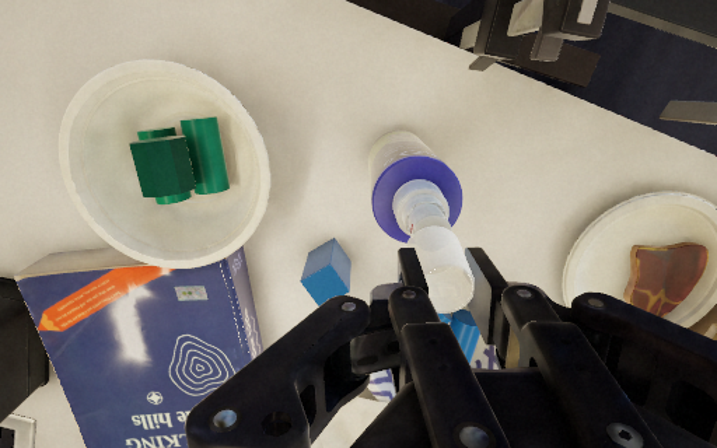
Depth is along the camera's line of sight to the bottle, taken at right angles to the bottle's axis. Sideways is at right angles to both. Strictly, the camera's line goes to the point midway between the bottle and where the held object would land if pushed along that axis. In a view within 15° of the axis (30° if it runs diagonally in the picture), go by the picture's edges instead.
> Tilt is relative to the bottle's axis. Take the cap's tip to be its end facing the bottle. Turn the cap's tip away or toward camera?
away
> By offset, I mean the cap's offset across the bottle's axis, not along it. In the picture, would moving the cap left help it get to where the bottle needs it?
No
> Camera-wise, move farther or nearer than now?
Nearer
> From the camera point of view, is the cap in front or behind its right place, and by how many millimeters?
Behind, 6.8 mm
